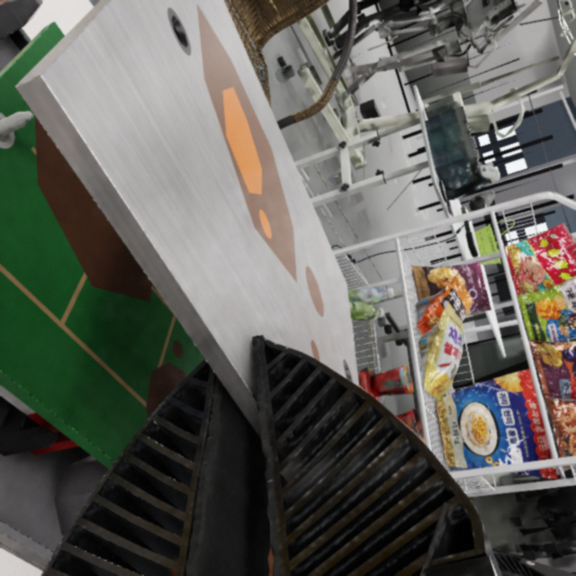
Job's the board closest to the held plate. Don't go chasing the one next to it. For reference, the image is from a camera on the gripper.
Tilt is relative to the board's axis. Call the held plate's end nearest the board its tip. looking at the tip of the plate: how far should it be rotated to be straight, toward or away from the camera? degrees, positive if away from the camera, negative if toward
+8°
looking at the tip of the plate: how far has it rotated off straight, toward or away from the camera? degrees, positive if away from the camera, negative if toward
-8°
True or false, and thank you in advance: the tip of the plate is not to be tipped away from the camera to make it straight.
False
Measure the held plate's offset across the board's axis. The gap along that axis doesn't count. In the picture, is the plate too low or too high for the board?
It's too high in the picture.
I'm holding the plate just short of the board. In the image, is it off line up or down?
up
